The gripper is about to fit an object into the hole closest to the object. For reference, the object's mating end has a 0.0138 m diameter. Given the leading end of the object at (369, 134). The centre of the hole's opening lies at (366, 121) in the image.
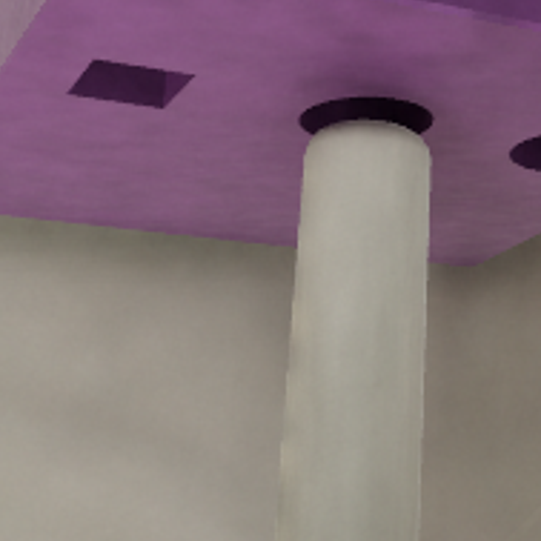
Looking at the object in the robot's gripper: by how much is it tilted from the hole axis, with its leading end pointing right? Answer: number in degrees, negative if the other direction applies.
3
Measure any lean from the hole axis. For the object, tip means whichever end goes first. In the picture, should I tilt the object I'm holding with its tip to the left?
Yes
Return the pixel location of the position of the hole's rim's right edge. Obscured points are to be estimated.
(433, 120)
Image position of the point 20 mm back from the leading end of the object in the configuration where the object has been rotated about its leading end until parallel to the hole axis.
(369, 320)
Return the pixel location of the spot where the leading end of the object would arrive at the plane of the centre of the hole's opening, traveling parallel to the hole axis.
(369, 97)
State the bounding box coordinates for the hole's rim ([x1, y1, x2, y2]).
[299, 96, 433, 143]
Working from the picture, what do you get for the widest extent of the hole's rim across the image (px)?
134
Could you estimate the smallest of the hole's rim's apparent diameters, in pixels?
47
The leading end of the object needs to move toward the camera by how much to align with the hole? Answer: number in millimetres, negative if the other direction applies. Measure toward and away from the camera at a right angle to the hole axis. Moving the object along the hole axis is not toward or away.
-7.6
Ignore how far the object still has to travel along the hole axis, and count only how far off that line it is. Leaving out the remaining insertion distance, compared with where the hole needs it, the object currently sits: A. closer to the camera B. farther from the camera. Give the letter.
A
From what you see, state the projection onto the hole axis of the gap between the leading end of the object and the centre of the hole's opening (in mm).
4.3
